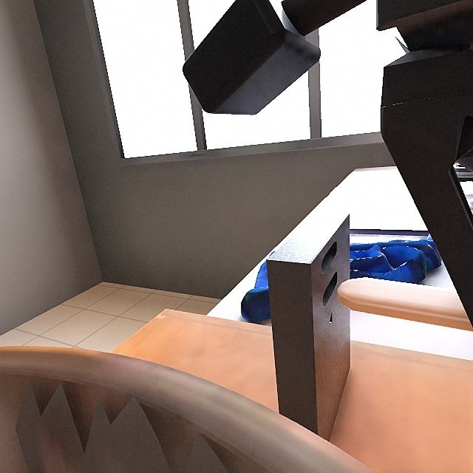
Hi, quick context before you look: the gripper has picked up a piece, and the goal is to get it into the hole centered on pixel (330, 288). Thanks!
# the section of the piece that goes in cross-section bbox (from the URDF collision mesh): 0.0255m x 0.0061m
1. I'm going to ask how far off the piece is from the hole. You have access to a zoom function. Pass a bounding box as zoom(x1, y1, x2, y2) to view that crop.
zoom(263, 180, 473, 390)
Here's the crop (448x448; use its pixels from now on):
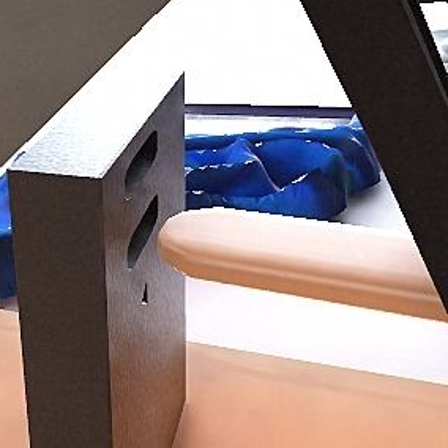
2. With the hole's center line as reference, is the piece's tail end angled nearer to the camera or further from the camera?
Nearer
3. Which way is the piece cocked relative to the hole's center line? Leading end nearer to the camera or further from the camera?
Further
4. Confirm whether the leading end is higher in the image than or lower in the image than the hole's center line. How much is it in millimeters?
Lower, 0.1 mm
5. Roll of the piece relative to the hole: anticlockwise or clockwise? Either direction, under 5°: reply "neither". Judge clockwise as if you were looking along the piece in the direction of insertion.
neither
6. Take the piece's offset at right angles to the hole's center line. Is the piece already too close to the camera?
No
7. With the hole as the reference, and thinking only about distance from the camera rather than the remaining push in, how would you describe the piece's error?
Further from the camera than the target
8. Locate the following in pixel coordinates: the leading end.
(163, 234)
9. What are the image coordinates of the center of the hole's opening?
(144, 230)
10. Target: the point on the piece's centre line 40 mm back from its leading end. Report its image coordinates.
(401, 264)
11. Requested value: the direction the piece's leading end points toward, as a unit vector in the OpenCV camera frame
[-0.84, -0.04, 0.55]
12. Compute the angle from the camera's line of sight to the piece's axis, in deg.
76°
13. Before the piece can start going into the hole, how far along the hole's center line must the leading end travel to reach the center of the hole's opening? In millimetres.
2.8 mm
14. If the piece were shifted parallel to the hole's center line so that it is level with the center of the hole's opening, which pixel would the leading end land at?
(149, 232)
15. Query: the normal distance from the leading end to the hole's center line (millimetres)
5.4 mm
